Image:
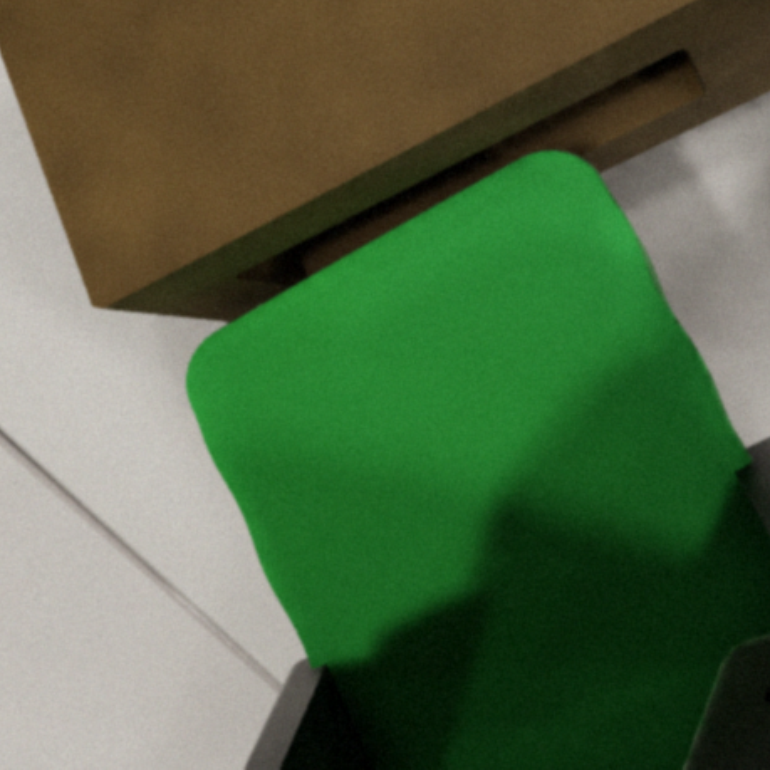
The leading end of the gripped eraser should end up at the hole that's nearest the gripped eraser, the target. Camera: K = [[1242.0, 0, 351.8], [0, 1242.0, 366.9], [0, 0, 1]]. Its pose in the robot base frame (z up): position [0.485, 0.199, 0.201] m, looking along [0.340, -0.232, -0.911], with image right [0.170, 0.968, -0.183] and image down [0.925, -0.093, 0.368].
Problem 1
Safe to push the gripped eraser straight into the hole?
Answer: Not yet. Swing the gripped eraser's rear end 5° left, pivoting on its leading end. Roll it 5° counterclockwise, as seen from its rear end. Shift the gripped eraser 13.1 mm right and 5.6 mm toward the camera. Then guide it straight in.

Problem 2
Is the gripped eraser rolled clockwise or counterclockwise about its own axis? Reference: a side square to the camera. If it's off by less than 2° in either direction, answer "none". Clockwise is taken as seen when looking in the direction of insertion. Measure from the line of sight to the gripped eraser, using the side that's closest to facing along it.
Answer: counterclockwise

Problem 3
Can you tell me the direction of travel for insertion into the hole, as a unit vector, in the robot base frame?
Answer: [-0.86, -0.30, -0.41]

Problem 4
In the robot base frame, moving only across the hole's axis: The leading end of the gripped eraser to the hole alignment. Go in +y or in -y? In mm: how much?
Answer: +y, 13.0 mm

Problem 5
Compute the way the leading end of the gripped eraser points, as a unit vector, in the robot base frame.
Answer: [-0.83, -0.38, -0.41]

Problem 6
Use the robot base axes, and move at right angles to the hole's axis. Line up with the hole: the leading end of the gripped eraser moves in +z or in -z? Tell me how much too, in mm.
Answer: +z, 2.1 mm

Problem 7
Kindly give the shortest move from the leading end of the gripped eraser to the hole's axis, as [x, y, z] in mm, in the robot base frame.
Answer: [-5.6, 13.0, 2.1]

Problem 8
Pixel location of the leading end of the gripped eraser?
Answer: (383, 257)

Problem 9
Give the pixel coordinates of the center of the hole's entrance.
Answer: (471, 184)

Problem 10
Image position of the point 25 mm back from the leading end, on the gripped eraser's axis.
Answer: (474, 438)

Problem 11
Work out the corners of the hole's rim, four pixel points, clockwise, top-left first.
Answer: (233, 276), (686, 45), (708, 92), (307, 290)

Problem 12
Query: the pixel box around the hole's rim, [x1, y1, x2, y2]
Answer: [233, 45, 708, 290]

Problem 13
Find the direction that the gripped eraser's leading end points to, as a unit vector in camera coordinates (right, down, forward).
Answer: [-0.43, -0.88, 0.18]

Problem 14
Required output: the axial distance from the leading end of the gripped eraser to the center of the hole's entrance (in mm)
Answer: 2.6 mm

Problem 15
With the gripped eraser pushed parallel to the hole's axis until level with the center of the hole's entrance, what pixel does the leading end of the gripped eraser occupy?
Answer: (375, 237)

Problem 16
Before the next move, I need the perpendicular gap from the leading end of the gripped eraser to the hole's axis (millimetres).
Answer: 14.3 mm
